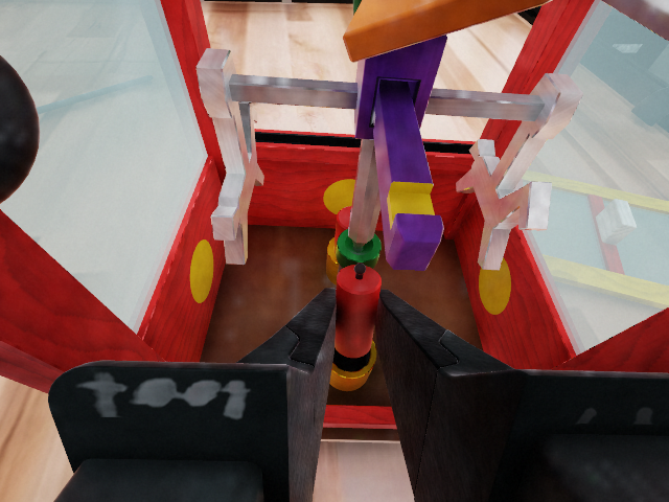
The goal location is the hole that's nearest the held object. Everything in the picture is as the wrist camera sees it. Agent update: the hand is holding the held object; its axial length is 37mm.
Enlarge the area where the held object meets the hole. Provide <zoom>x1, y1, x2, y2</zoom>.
<zoom>240, 230, 430, 420</zoom>
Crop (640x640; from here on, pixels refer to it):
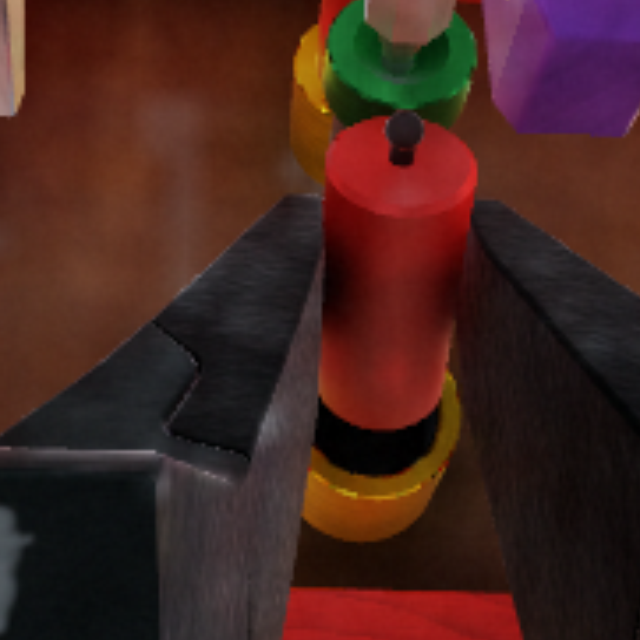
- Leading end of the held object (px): (378,379)
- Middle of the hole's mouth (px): (372,406)
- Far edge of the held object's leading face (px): (393,331)
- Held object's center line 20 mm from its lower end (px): (392,250)
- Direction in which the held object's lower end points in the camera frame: [-0.03, 0.80, 0.59]
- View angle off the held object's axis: 38°
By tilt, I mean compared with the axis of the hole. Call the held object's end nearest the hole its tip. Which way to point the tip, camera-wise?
Away from the camera.
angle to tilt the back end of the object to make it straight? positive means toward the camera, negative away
+16°
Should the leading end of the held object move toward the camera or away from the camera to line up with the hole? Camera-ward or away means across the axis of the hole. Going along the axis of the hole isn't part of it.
Toward
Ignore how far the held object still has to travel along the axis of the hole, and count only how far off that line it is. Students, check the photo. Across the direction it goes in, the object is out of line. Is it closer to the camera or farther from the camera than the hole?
Farther
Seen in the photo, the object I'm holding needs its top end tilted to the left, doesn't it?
No
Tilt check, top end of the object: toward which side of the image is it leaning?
Left
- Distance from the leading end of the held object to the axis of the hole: 0.15 cm
